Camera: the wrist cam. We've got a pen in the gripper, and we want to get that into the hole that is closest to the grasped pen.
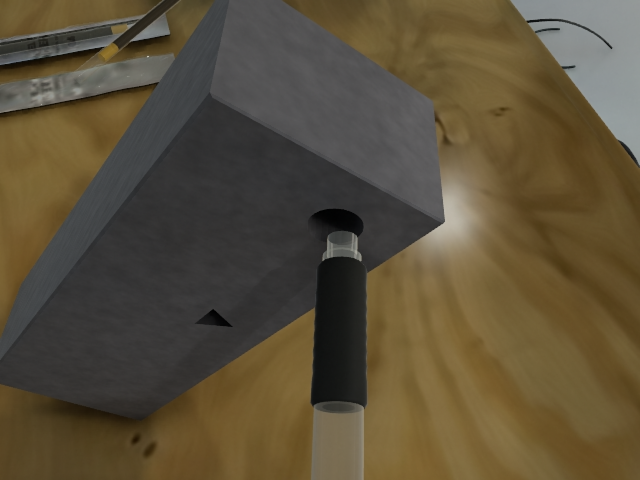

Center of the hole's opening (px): (335, 226)
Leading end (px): (342, 238)
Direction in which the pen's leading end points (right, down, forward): [0.04, -0.88, 0.47]
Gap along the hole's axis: 2.9 mm
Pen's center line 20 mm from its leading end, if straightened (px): (340, 318)
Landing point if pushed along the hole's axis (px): (342, 227)

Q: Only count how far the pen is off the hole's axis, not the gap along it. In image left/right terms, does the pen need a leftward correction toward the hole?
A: Yes

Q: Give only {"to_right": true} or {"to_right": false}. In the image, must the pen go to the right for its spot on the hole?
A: {"to_right": false}

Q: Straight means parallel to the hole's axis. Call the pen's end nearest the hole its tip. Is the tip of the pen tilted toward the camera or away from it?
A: toward

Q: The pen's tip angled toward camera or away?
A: toward
